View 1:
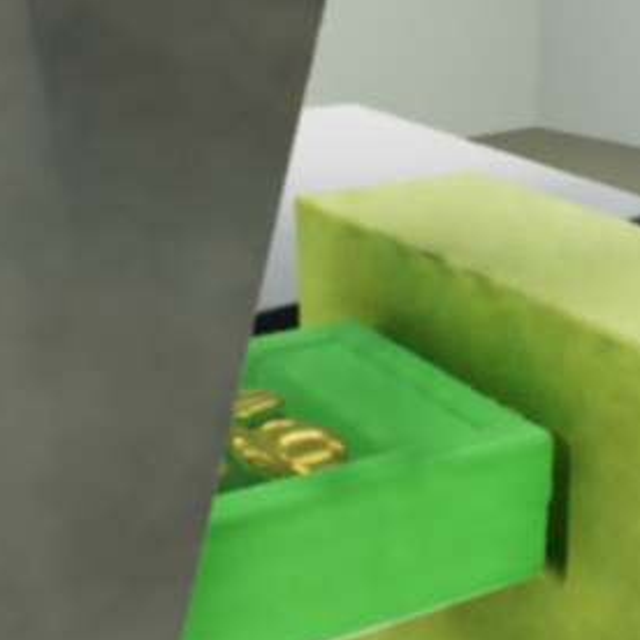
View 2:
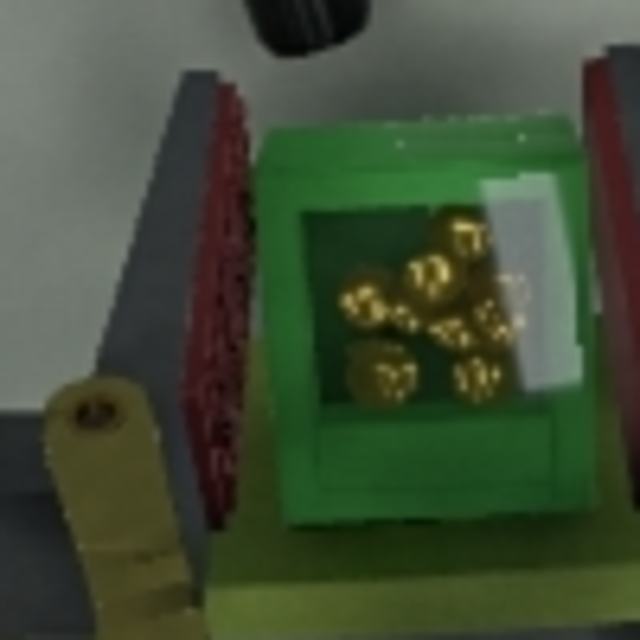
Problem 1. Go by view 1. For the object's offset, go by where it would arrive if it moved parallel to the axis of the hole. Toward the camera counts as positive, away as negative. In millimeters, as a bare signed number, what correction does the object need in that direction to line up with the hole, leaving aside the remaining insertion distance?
-1.2
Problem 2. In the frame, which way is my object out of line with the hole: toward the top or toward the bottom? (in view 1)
top
